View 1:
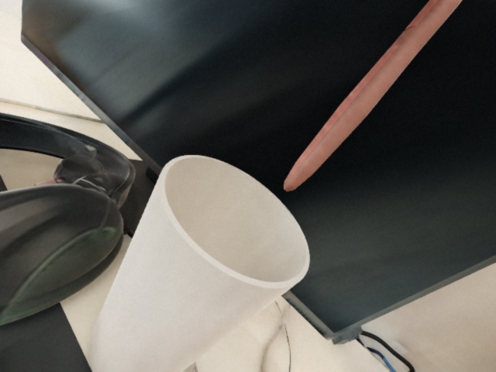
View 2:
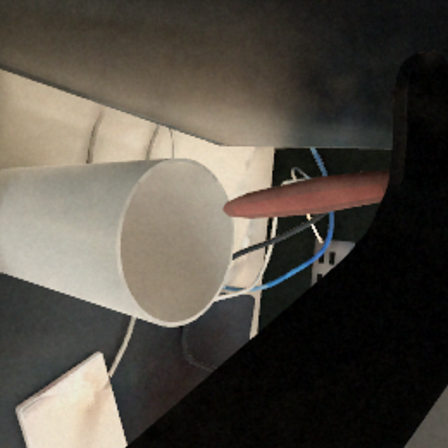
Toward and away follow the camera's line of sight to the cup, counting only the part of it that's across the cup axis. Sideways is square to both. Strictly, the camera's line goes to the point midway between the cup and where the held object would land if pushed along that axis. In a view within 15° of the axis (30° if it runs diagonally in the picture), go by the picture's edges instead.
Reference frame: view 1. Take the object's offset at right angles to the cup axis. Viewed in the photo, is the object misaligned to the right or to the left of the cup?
Right
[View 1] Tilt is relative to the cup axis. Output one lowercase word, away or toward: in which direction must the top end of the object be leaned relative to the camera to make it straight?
toward
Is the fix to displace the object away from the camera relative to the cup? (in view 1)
No
